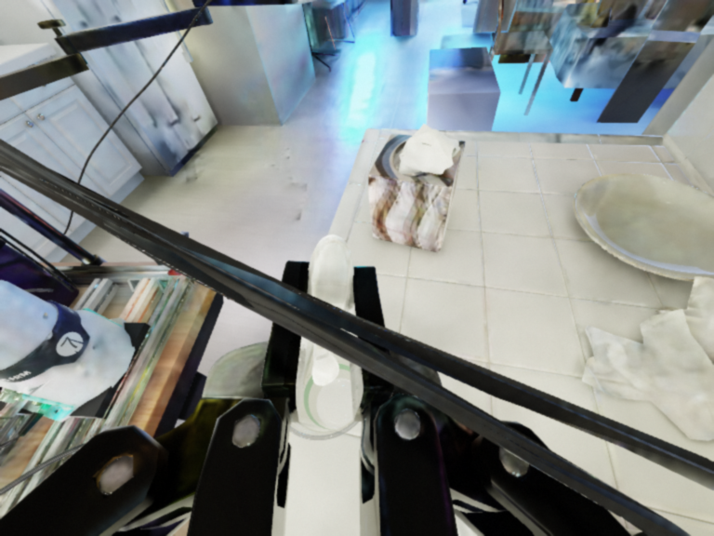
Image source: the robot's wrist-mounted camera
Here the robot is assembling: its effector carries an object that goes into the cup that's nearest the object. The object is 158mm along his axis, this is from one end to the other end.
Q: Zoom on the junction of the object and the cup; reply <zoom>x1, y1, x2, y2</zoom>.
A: <zoom>150, 216, 470, 536</zoom>
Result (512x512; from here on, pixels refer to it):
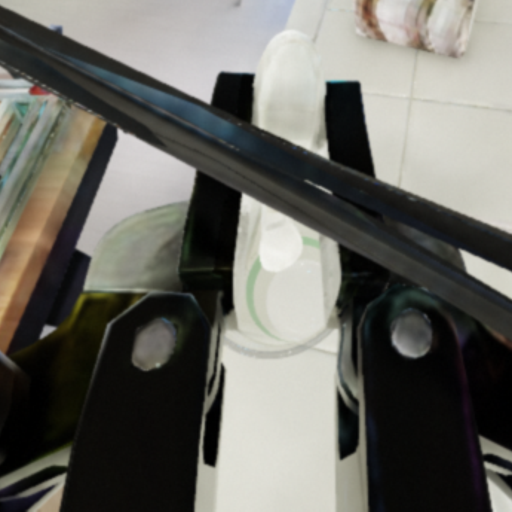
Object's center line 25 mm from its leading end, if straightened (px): [260, 253]
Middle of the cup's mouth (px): [275, 258]
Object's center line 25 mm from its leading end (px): [273, 255]
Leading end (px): [272, 270]
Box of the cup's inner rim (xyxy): [195, 182, 356, 352]
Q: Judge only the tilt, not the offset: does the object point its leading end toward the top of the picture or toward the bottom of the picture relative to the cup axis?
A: Up
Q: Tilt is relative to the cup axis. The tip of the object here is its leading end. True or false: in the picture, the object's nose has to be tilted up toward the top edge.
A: False
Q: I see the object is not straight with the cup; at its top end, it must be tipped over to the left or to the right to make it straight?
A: It must be tipped to the left.
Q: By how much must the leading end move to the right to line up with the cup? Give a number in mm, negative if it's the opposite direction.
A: -9.6
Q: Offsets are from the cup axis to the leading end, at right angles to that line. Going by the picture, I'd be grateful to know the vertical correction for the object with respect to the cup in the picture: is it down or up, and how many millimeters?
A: Up, 18.8 mm
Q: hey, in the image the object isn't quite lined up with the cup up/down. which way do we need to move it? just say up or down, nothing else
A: up
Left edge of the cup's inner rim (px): [196, 260]
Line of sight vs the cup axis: 19°
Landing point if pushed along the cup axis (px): [291, 294]
